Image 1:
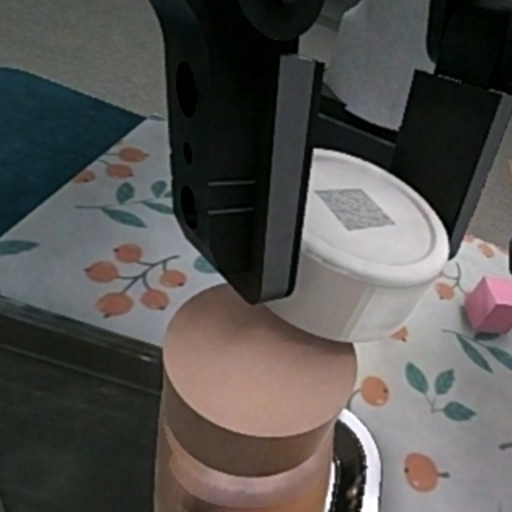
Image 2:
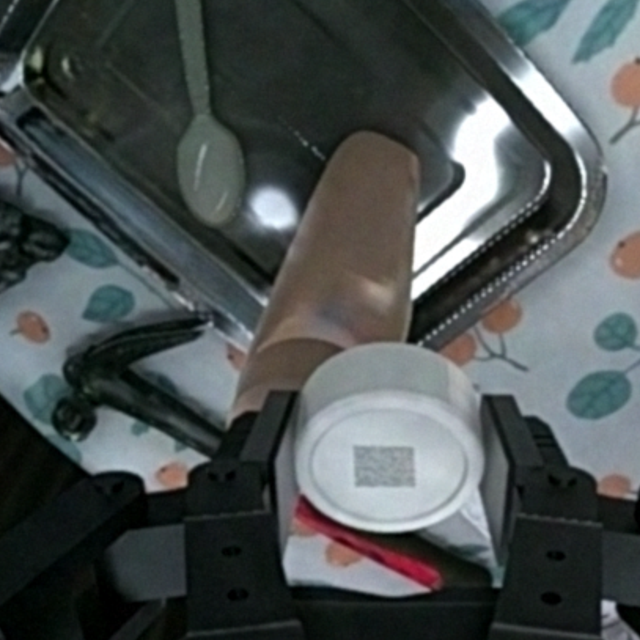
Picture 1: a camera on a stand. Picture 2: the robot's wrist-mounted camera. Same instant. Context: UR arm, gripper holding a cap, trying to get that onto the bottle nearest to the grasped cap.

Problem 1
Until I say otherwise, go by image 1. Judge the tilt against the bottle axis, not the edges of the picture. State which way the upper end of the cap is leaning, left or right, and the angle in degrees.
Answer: Right, 3 degrees
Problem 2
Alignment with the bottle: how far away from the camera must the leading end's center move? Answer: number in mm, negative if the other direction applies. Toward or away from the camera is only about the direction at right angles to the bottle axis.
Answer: -23.9
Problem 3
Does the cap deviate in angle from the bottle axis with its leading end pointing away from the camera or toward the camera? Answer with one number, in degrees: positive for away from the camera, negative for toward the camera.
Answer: -1
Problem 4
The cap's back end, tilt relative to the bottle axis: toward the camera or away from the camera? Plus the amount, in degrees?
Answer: 1° away
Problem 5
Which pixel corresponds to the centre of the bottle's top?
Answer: [267, 348]
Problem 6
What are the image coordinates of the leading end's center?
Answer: [330, 271]
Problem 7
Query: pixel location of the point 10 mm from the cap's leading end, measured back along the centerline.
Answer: [346, 236]
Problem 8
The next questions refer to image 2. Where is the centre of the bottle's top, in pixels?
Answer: [299, 440]
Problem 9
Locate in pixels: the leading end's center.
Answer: [388, 416]
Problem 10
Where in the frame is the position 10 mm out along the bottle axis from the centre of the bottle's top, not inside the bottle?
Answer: [292, 468]
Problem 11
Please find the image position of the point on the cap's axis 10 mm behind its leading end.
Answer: [388, 445]
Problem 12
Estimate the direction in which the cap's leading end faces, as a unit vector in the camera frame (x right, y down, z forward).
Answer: [-0.04, -0.58, 0.81]
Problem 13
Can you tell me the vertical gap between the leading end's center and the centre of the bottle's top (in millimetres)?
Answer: 3.6
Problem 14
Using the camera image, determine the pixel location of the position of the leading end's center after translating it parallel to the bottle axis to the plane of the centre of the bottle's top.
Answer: [389, 406]
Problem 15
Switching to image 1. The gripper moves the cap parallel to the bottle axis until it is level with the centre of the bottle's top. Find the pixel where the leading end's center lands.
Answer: [326, 282]
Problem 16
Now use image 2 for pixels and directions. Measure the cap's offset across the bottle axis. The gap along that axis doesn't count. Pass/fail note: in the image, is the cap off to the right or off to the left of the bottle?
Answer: Off to the right
